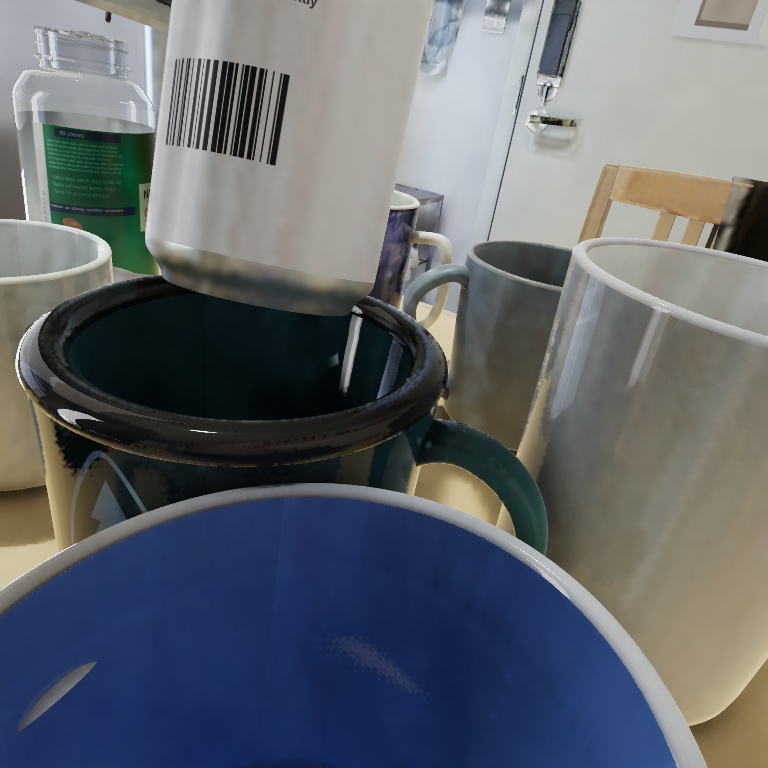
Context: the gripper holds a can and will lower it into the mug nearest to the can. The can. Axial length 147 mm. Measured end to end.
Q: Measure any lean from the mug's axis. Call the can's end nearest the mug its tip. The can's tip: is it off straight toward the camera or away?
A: Toward, by 14°.
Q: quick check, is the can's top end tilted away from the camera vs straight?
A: yes
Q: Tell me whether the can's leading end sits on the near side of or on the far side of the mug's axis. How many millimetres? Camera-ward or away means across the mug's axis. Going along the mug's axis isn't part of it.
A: near side, 3 mm
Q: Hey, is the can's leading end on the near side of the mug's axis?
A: yes
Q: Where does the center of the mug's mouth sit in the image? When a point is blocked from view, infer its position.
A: x=250, y=330
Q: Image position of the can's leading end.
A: x=259, y=295
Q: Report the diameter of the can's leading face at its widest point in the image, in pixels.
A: 194 px
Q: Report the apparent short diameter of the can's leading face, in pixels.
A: 20 px
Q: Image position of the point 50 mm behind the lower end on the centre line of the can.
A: x=296, y=77
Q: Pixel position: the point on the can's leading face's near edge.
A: x=262, y=307
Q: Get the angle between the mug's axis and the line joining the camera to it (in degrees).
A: 67°
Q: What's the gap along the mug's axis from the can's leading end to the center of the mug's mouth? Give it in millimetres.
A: 11 mm
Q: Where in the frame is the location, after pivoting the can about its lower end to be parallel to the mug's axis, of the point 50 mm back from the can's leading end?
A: x=273, y=64
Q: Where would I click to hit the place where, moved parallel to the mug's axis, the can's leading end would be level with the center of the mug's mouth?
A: x=257, y=336
